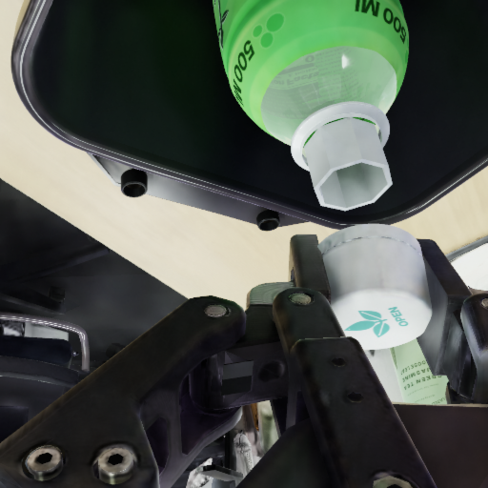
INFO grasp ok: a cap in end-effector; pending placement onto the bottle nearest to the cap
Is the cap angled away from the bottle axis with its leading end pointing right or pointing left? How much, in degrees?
7 degrees right
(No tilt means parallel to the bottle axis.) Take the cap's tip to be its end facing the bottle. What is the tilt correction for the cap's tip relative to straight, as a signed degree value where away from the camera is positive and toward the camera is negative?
-7°
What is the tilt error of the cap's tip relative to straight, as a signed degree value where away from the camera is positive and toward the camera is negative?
+7°
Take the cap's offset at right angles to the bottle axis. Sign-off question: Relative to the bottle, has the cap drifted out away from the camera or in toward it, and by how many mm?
In toward the camera, 3.6 mm
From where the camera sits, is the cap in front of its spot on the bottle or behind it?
in front
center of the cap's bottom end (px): (365, 257)
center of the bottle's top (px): (353, 186)
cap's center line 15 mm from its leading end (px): (371, 303)
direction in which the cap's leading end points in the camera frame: [0.03, -0.78, 0.62]
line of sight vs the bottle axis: 53 degrees
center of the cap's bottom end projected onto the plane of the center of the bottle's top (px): (344, 181)
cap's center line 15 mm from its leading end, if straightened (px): (378, 306)
